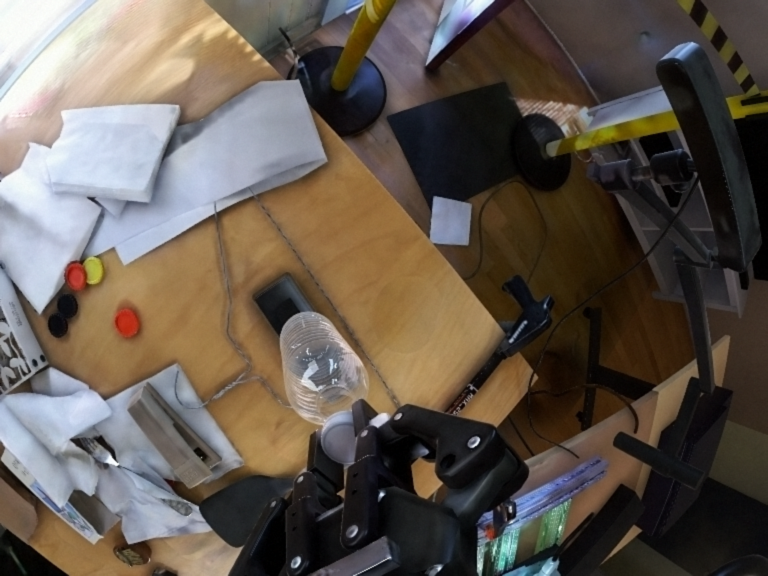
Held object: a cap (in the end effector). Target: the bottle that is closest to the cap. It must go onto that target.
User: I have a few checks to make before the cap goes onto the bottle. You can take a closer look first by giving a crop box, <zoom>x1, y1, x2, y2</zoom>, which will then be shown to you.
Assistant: <zoom>290, 350, 400, 460</zoom>
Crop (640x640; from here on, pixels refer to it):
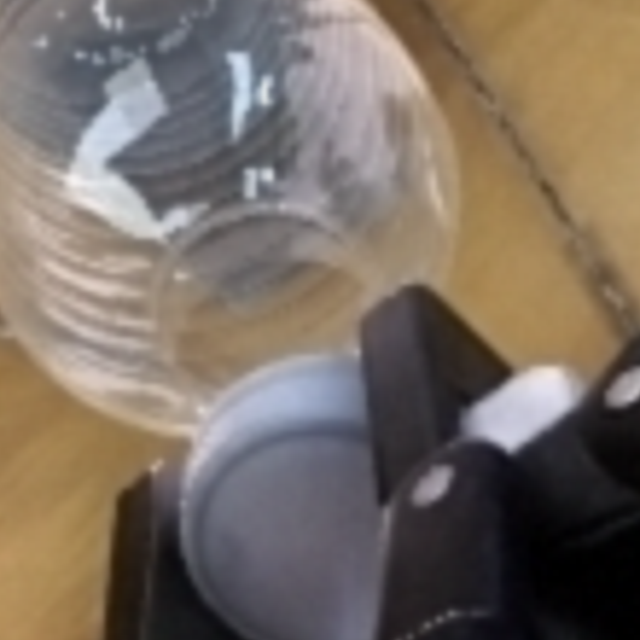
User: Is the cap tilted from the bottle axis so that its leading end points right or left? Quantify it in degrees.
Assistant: Right, 14°
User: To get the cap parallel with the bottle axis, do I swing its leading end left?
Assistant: Yes
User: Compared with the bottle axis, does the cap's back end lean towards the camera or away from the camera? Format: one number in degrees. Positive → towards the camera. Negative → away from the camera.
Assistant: 9
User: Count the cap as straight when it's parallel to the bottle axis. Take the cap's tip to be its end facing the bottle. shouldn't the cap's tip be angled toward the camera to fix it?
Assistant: yes
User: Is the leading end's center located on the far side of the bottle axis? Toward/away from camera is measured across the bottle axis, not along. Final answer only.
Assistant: Yes
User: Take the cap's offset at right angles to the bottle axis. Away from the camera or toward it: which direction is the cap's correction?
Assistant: Toward the camera.
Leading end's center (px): (334, 486)
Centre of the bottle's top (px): (269, 321)
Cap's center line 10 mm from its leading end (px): (328, 533)
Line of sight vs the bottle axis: 27°
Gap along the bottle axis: 3.39 cm
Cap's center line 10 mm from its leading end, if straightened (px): (358, 537)
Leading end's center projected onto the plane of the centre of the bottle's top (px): (268, 339)
